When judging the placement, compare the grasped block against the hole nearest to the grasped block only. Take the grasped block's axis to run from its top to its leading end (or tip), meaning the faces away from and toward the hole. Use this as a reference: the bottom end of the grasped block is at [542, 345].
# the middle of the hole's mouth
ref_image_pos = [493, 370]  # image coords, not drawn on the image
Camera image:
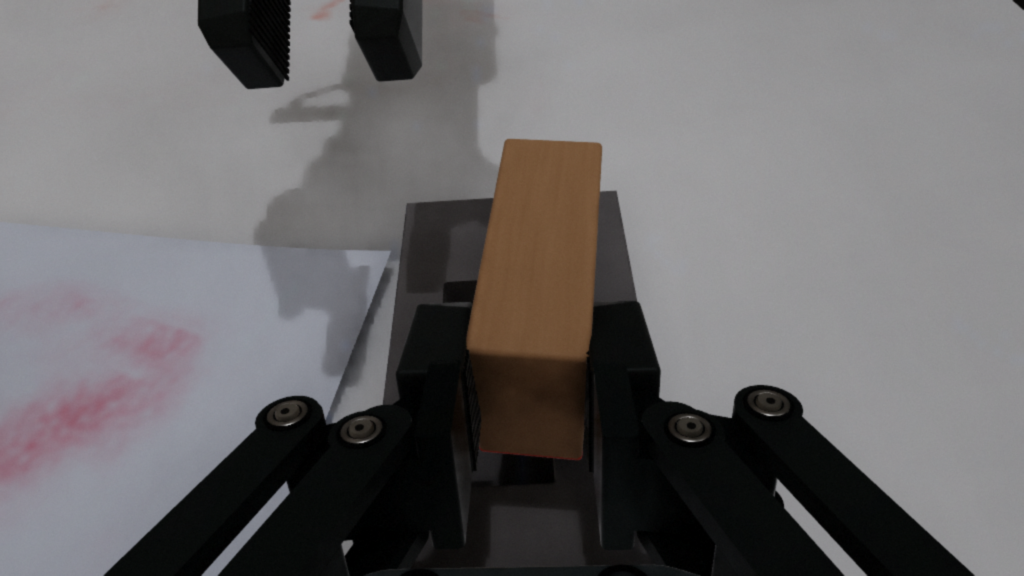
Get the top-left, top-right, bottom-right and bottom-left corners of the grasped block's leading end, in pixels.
[511, 252], [594, 257], [581, 462], [478, 452]
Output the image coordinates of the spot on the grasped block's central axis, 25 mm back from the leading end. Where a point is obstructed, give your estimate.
[541, 252]
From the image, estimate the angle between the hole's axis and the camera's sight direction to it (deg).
36°
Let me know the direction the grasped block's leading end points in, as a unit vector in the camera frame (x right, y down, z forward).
[0.04, 0.64, 0.77]
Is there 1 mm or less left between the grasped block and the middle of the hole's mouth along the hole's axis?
No
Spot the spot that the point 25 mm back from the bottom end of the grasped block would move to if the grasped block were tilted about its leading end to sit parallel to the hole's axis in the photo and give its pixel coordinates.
[537, 248]
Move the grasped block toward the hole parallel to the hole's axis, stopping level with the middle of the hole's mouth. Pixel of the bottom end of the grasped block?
[544, 385]
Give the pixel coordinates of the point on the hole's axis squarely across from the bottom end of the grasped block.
[487, 329]
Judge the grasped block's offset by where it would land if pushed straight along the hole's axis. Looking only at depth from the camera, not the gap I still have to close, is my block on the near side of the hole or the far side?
It's on the near side.
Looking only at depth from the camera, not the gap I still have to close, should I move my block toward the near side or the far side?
Toward the far side.
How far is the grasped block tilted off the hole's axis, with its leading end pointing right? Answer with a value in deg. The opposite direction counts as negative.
-1
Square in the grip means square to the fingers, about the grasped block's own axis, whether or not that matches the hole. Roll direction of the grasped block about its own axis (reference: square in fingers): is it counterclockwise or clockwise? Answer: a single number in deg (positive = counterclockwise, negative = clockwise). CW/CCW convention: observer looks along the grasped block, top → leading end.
-6
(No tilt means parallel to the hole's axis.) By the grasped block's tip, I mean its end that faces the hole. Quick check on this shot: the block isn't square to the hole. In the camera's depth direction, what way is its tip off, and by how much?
Away from the camera, 2°
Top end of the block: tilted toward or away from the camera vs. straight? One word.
toward
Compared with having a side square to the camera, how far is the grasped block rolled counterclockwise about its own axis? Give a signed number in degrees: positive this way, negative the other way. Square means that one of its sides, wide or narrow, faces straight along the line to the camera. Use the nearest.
-6
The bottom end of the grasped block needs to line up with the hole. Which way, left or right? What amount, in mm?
Left, 9.8 mm
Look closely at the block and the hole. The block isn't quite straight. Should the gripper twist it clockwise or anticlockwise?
anticlockwise
